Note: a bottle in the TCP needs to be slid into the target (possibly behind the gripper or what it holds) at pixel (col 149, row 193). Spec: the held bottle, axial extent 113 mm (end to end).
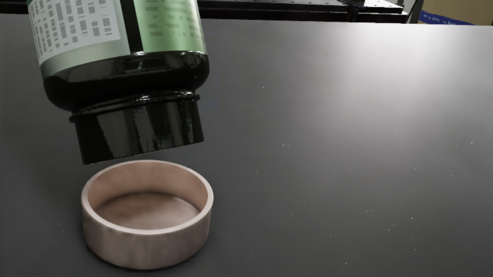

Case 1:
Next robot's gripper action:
Swing the bottle's top 12° to the right and 29° nearer to the camera, pivoting on its lower end. Shift the bottle 1.8 mm to the right and 1.1 mm nearer to the camera. Then slide it straight in.
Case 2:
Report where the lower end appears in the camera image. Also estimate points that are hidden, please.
x=145, y=152
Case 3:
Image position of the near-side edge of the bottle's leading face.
x=137, y=155
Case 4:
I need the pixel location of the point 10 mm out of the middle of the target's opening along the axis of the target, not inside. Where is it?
x=149, y=172
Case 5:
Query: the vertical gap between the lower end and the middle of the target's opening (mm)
18.7
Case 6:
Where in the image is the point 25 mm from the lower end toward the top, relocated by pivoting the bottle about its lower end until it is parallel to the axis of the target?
x=146, y=95
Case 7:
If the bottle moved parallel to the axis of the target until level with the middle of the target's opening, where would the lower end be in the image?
x=145, y=191
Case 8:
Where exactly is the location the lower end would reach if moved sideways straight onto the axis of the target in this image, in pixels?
x=150, y=154
